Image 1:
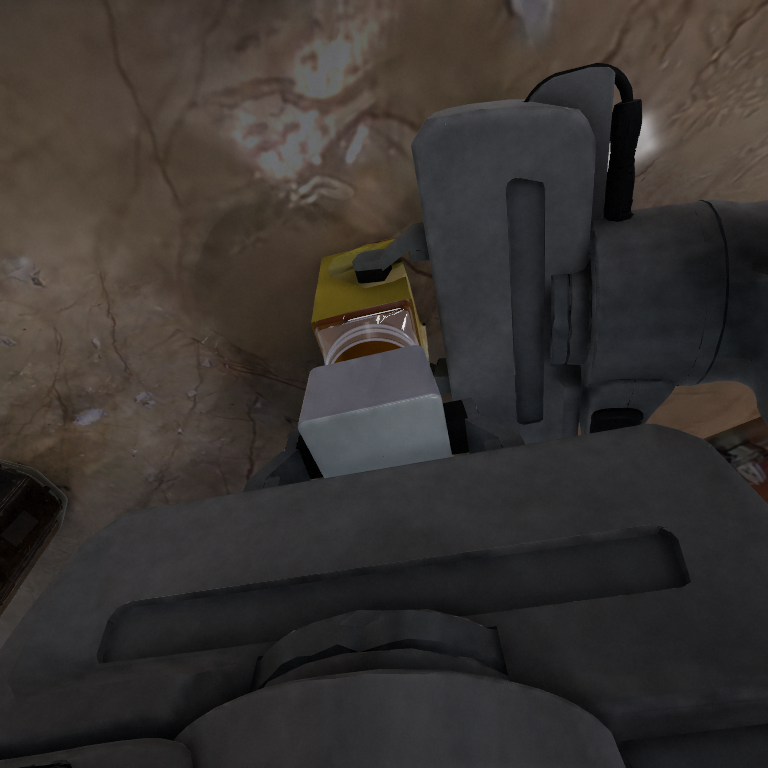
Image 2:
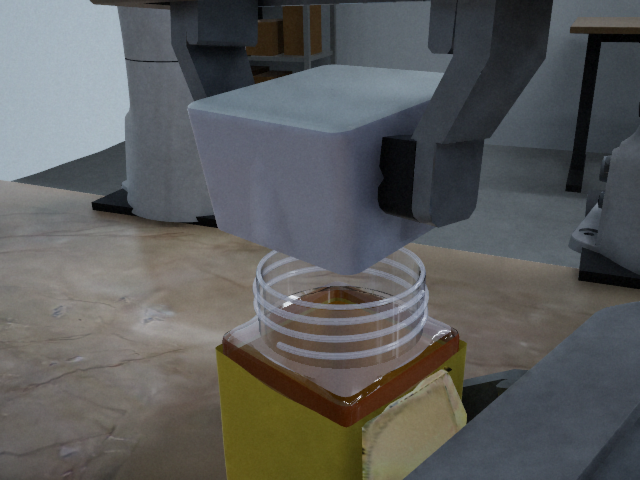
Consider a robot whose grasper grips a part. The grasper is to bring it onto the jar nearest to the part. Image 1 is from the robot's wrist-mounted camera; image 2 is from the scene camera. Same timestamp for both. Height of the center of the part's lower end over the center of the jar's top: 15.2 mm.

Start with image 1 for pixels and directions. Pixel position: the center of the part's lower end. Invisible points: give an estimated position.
(377, 398)

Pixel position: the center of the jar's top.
(375, 380)

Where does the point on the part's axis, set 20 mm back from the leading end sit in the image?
(380, 429)

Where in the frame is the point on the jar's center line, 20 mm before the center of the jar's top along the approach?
(377, 405)

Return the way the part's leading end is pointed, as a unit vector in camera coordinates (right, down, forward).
[-0.07, -0.64, 0.76]

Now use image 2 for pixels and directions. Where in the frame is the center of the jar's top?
(340, 266)

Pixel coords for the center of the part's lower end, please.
(342, 215)

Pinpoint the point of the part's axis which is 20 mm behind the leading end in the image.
(336, 145)

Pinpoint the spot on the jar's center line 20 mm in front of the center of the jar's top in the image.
(339, 199)

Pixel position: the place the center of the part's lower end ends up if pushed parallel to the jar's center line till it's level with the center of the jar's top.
(342, 266)

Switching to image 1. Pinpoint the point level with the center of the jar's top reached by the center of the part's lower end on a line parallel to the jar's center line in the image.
(376, 380)

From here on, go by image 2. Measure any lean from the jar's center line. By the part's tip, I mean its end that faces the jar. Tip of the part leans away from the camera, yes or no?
Yes

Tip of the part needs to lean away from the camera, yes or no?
No

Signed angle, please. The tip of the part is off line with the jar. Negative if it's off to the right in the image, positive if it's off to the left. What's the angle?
-4°

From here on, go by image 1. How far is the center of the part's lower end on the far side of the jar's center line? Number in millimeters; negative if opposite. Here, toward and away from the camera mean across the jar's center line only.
-0.5

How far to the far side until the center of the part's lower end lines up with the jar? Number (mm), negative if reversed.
0.5
